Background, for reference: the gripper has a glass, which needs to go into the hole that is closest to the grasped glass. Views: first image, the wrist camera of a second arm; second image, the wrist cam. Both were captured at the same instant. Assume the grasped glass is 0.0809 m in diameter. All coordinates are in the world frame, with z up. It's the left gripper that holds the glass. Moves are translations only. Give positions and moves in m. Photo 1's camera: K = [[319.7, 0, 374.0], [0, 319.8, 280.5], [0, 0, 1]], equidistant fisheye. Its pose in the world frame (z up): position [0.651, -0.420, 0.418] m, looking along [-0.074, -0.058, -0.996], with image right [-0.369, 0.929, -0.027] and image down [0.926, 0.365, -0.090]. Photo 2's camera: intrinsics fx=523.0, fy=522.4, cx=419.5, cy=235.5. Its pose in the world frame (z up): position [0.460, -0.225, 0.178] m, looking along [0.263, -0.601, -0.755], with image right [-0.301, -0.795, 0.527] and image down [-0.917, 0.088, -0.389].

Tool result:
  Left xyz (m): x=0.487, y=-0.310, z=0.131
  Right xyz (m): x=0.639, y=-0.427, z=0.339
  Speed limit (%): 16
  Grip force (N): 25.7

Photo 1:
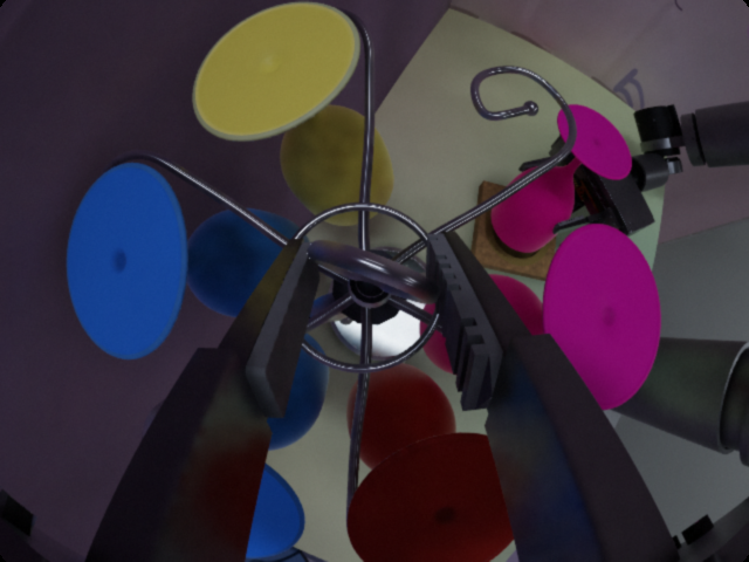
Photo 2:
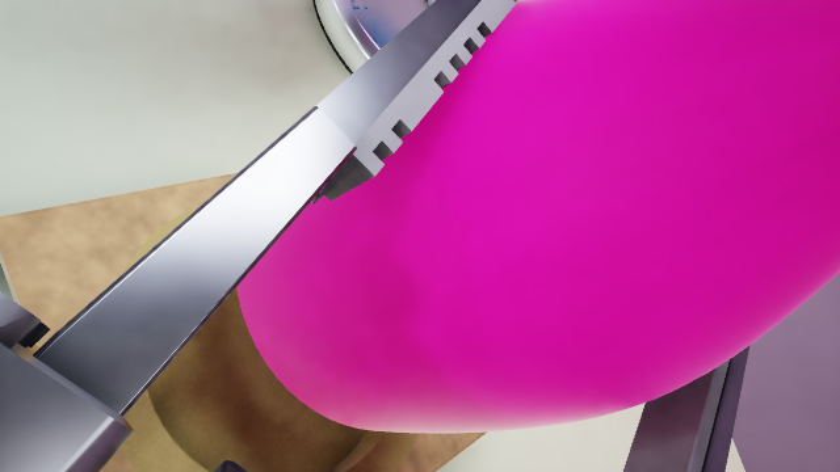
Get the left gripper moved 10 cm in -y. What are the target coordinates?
x=0.487, y=-0.410, z=0.131
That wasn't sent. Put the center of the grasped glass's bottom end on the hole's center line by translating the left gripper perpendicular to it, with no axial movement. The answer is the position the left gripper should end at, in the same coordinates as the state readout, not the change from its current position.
x=0.480, y=-0.296, z=0.131
